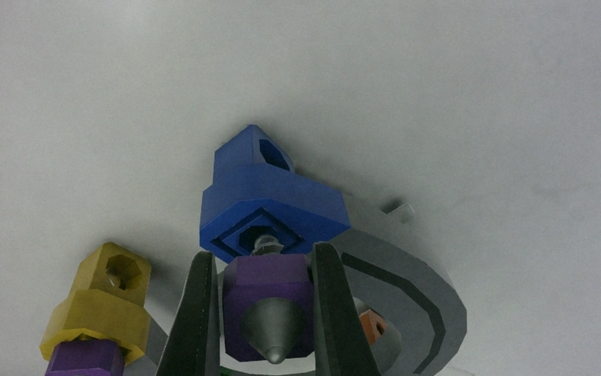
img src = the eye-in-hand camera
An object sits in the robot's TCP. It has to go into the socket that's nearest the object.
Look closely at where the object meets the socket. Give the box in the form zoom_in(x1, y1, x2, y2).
zoom_in(170, 210, 320, 360)
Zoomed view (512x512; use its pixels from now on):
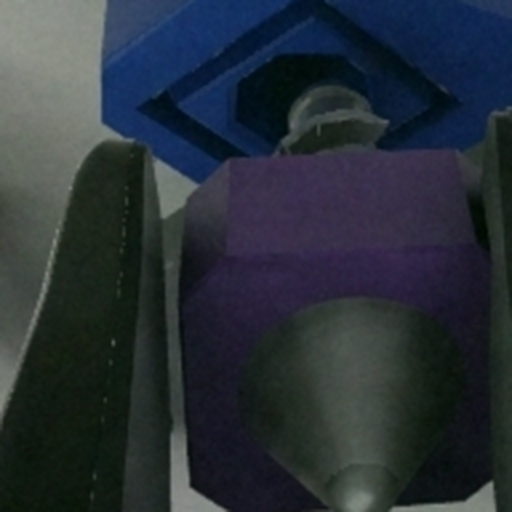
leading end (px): [328, 104]
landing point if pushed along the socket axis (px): [327, 88]
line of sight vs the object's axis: 31 degrees
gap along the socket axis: 1.9 mm
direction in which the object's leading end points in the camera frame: [-0.12, -0.41, 0.91]

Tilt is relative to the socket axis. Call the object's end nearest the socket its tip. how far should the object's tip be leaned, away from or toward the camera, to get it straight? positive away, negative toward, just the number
-17°

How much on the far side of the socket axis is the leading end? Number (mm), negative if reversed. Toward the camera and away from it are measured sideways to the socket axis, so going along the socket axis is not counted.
-2.4

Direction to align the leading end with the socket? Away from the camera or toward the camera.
away
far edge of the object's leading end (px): [330, 135]
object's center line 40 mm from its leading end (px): [358, 459]

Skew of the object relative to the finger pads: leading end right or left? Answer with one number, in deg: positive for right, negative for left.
-2
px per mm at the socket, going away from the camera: 7.7
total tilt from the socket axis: 17 degrees
